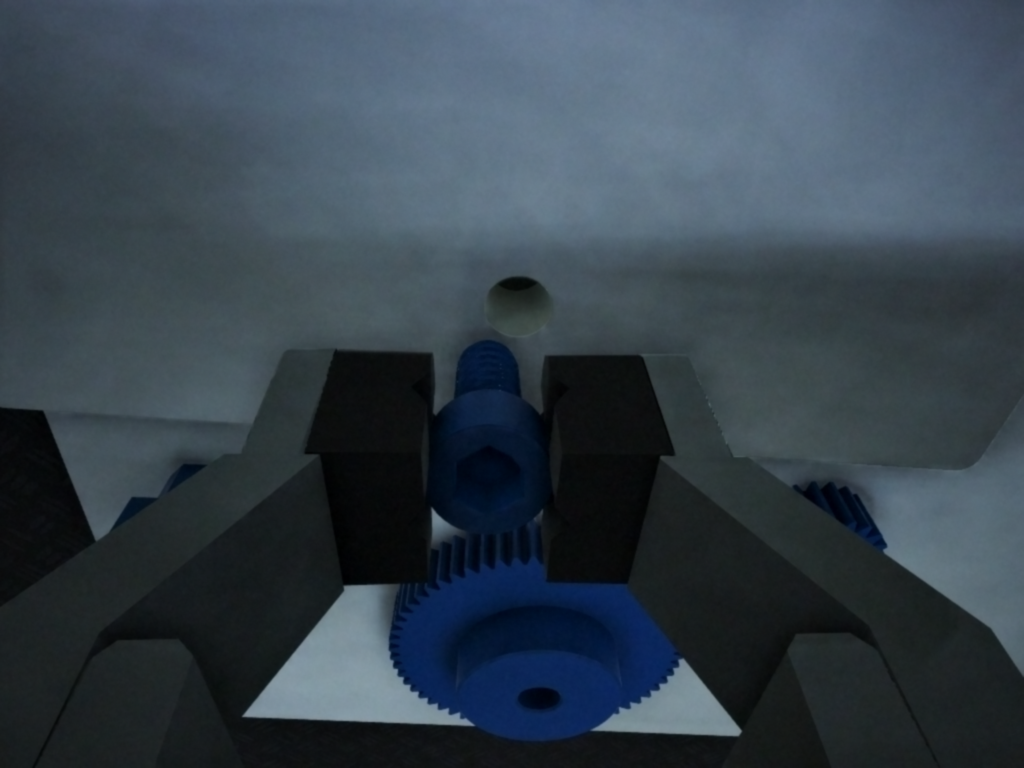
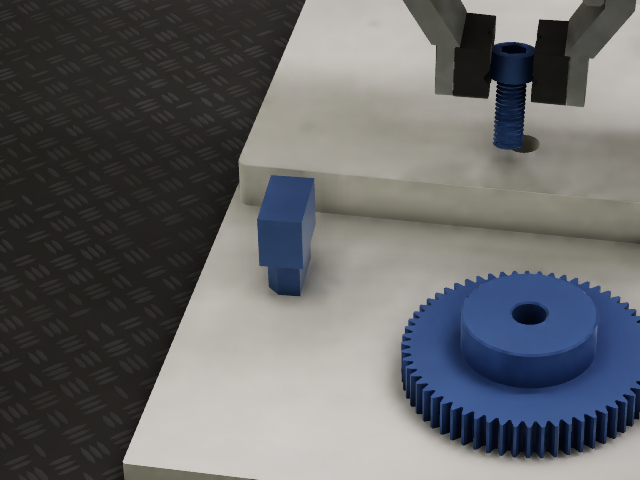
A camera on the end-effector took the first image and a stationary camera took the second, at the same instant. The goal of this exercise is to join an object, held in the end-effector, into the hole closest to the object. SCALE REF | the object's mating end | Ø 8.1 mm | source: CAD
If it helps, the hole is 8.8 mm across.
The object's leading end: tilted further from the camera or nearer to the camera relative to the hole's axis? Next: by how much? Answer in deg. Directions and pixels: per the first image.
11 deg further
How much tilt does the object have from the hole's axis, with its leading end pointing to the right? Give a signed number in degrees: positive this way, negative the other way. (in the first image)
-1
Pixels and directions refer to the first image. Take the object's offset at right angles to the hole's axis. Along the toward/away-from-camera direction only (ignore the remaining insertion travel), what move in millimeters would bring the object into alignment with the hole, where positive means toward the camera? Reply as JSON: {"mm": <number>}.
{"mm": 7}
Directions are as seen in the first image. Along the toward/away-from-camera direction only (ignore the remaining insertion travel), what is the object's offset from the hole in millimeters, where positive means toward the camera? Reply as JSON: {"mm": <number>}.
{"mm": -7}
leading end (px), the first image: [487, 368]
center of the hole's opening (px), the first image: [518, 308]
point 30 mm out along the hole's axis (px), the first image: [523, 461]
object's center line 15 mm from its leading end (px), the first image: [488, 420]
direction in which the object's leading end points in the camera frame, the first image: [-0.04, -0.41, 0.91]
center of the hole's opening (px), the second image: [523, 143]
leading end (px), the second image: [507, 144]
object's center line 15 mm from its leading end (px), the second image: [511, 93]
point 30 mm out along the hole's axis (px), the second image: [526, 50]
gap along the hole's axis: 4 mm
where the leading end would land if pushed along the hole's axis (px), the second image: [507, 156]
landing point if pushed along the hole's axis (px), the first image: [488, 353]
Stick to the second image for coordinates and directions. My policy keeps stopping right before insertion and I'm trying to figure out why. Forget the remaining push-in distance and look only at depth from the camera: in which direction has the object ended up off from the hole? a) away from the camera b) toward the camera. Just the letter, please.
b
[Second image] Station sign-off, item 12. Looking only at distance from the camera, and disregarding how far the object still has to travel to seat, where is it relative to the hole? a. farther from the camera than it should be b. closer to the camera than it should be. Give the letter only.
b
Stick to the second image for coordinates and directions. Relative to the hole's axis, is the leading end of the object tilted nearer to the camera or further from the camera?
nearer
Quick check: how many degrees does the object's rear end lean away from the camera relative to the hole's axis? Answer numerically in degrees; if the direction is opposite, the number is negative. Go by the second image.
11
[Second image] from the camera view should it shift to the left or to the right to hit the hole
to the right
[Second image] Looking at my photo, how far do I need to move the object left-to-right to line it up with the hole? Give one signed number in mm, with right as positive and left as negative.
+4 mm
